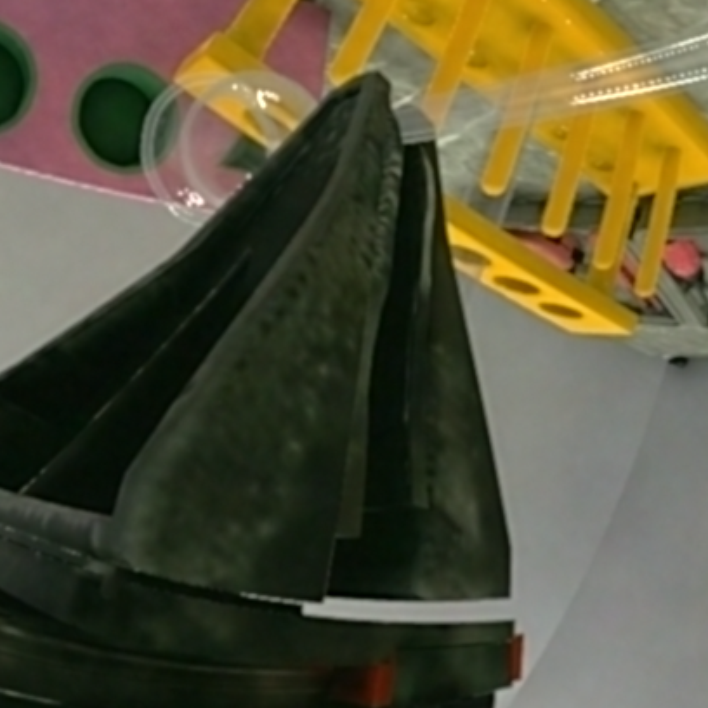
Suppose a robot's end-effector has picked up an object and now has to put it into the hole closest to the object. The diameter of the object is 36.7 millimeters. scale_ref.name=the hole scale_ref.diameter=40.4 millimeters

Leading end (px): (212, 150)
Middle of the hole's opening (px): (126, 118)
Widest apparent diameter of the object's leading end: 154 px
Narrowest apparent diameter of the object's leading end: 135 px
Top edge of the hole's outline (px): (129, 68)
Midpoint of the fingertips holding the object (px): (340, 124)
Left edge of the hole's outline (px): (77, 112)
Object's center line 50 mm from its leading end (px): (358, 130)
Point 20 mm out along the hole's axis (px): (140, 113)
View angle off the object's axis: 30°

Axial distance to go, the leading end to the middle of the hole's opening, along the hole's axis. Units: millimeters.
Unclear from this far: roughly 100 to 126 mm. A closer look would settle it.
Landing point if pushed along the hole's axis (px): (105, 161)
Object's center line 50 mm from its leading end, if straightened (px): (330, 135)

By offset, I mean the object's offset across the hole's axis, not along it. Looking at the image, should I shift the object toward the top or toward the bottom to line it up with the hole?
Shift it toward the top of the image.

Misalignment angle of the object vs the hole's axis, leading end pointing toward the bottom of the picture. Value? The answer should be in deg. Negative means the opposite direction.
1
